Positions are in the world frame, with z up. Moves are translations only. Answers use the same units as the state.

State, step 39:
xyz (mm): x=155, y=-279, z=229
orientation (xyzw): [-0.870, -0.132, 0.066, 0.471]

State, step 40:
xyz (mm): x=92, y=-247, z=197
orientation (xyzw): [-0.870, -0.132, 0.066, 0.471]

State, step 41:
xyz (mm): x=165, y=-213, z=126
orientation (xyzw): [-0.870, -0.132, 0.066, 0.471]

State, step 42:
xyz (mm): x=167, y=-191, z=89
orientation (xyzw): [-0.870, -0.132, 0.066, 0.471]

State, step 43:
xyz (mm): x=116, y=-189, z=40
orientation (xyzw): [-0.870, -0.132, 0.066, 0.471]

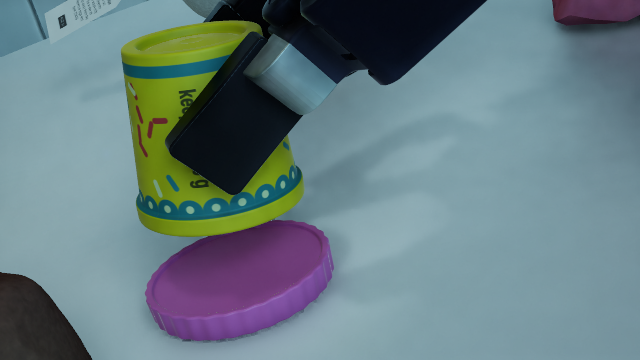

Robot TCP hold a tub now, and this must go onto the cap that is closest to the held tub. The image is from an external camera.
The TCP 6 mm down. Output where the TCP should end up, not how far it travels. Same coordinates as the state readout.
x=116, y=-189, z=34
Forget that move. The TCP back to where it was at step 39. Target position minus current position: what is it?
x=39, y=-90, z=189
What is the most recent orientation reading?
[-0.870, -0.132, 0.066, 0.471]
